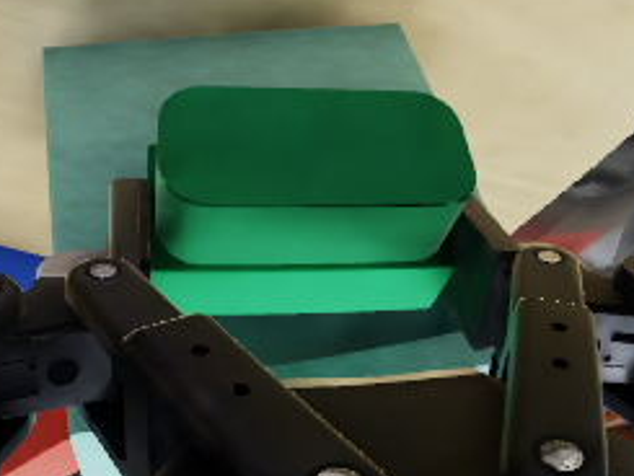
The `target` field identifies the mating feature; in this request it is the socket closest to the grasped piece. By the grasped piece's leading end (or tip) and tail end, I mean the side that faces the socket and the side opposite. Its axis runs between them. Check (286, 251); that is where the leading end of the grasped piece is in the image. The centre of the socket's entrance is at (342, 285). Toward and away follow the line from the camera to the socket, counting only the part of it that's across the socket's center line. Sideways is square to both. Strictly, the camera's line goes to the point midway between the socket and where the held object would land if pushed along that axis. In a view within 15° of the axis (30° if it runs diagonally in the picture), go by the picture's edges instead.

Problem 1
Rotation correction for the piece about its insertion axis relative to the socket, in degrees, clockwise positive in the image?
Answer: -8

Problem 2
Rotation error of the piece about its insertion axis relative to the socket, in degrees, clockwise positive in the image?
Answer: +8

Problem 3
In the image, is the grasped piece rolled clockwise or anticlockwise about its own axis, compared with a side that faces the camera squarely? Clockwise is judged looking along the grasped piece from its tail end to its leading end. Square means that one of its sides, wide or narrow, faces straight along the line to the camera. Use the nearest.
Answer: anticlockwise

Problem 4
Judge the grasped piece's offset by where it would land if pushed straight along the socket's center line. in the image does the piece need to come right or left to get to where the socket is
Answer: right

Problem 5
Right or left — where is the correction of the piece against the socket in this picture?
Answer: Right

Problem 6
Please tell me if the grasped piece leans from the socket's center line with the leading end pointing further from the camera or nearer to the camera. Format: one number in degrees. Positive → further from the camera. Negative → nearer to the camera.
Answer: 0

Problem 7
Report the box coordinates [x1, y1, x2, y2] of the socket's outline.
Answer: [191, 208, 489, 374]

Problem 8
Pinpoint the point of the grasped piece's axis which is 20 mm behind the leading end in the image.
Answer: (302, 202)

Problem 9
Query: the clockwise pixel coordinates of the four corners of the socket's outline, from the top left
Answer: (191, 241), (443, 208), (489, 325), (217, 374)

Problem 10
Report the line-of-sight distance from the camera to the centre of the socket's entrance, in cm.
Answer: 18.3 cm

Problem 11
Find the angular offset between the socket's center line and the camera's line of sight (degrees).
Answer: 31

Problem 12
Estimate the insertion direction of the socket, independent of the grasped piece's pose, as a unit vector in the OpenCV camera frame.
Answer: [-0.07, 0.66, 0.75]

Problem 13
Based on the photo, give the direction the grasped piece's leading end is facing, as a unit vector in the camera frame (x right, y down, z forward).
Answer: [-0.08, 0.65, 0.75]

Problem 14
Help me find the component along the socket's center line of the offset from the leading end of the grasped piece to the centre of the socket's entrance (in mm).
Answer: 10

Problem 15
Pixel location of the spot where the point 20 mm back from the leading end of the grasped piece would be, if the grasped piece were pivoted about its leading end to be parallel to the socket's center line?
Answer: (301, 201)

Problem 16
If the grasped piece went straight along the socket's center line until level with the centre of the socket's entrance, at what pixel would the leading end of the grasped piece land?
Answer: (280, 273)

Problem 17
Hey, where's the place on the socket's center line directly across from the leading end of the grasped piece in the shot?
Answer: (351, 264)
